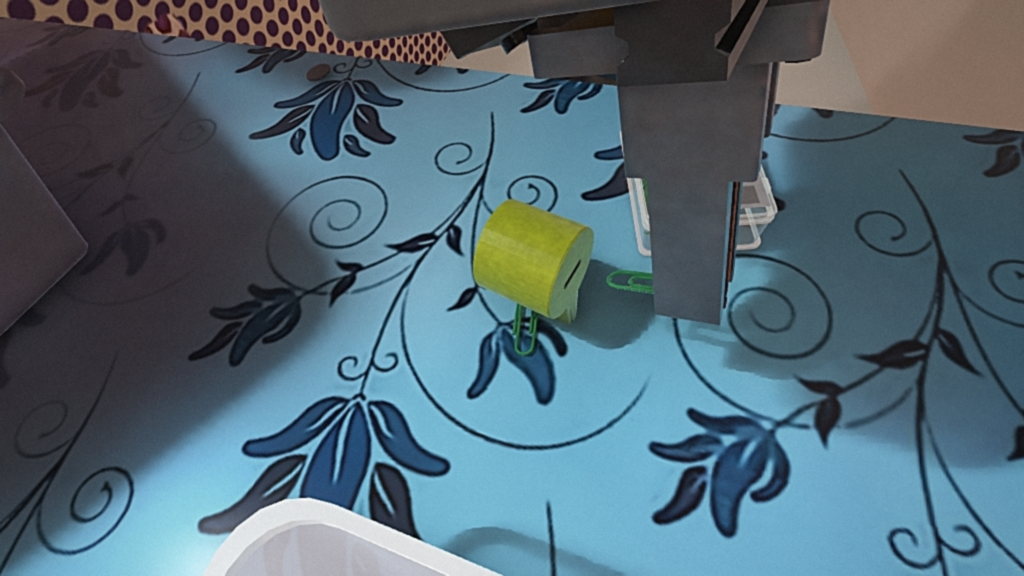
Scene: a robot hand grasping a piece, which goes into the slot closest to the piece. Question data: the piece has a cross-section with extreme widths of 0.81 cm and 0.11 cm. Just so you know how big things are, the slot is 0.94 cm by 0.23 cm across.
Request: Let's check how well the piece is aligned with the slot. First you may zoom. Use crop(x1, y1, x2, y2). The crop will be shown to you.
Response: crop(540, 190, 680, 330)
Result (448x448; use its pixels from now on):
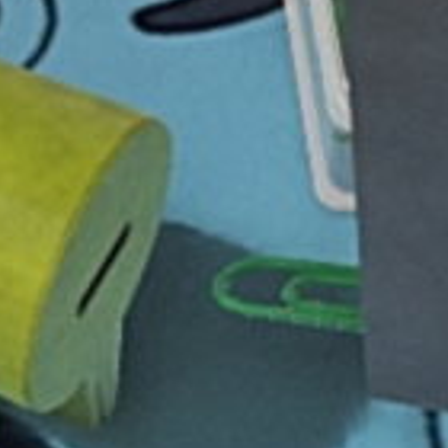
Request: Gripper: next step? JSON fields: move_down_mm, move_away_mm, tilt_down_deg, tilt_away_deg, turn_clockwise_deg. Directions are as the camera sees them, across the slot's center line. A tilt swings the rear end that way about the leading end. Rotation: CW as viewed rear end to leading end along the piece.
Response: {"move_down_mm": 2.9, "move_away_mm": 1.3, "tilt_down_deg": 13, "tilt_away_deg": 13, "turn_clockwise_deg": -17}
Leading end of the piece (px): (215, 279)
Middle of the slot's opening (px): (104, 269)
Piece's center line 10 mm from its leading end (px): (324, 293)
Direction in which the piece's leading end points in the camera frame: [-0.82, -0.14, 0.56]
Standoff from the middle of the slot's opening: 10.1 mm
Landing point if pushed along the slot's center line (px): (113, 238)
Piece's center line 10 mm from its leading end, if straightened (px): (322, 322)
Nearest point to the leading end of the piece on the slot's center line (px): (205, 310)
